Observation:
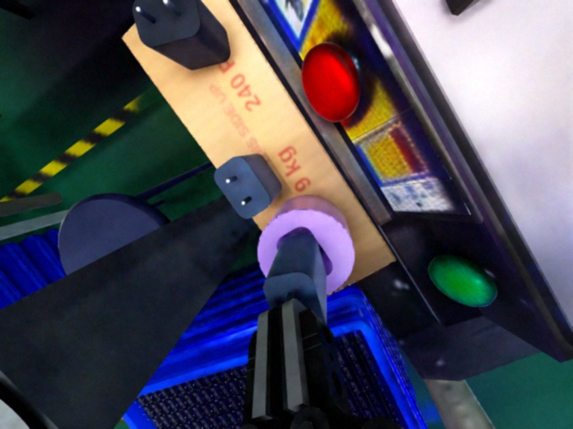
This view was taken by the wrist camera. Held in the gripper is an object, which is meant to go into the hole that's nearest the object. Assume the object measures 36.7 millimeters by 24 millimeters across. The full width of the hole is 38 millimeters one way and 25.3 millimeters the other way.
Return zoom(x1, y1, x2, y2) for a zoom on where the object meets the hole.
zoom(260, 190, 400, 330)
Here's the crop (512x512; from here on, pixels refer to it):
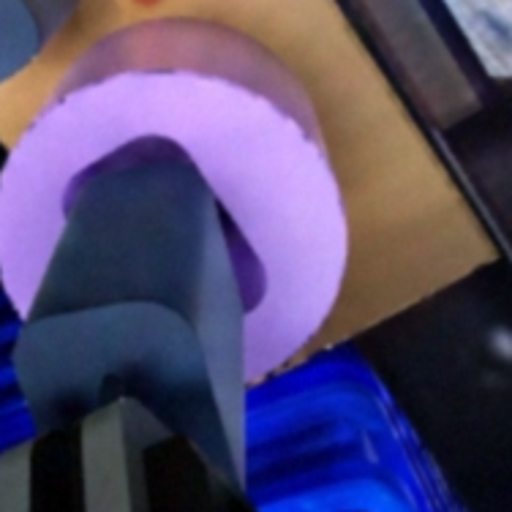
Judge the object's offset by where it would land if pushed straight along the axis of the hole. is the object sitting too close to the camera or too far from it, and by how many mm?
too far from the camera, 2.7 mm
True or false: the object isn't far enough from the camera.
False
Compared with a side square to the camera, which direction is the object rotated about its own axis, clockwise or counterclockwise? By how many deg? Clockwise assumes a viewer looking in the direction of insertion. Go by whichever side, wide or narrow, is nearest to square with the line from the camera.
Counterclockwise, 24.0 degrees
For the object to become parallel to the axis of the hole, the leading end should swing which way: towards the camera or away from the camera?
Away
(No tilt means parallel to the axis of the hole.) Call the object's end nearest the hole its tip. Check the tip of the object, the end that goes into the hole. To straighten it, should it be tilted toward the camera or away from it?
Away from it
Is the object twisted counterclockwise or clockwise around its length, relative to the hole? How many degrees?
Clockwise, 18.5 degrees
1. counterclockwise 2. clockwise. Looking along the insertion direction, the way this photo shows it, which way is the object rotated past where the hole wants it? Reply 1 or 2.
2
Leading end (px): (160, 258)
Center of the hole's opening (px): (164, 242)
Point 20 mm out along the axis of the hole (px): (155, 297)
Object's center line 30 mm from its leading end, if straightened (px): (145, 349)
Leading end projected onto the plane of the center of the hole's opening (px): (160, 256)
